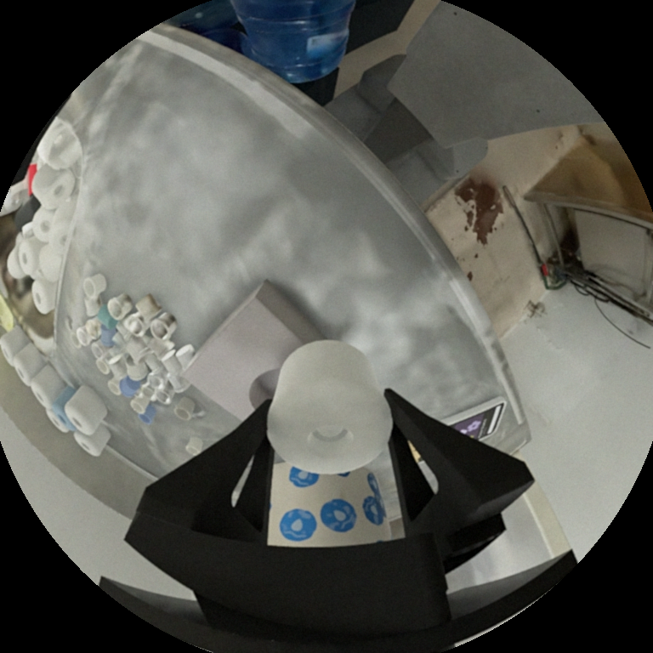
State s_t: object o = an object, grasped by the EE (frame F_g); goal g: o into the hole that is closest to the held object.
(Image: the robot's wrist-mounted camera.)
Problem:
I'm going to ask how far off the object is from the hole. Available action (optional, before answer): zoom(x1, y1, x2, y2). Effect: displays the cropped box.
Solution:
zoom(210, 250, 460, 500)
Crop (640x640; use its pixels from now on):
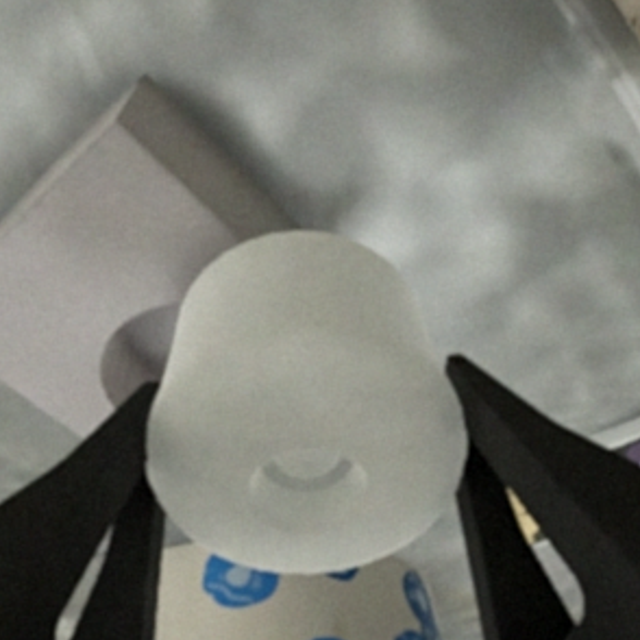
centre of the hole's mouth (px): (203, 384)
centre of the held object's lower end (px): (300, 344)
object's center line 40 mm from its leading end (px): (307, 463)
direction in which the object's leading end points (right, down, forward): [-0.03, -0.32, 0.95]
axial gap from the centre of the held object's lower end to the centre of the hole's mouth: 15 mm
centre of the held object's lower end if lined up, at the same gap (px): (199, 425)
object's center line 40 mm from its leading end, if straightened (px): (312, 483)
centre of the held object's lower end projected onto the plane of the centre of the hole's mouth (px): (296, 305)
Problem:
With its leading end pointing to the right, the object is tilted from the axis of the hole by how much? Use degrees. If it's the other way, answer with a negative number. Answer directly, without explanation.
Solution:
2
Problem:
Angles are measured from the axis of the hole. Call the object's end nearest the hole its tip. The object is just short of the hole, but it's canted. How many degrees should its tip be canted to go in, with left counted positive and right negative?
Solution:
+2°
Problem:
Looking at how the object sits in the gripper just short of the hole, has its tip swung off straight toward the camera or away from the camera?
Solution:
Its tip has swung 8° away from the camera.
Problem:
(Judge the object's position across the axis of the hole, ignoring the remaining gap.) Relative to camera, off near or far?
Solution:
Near
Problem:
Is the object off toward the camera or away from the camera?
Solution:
toward the camera
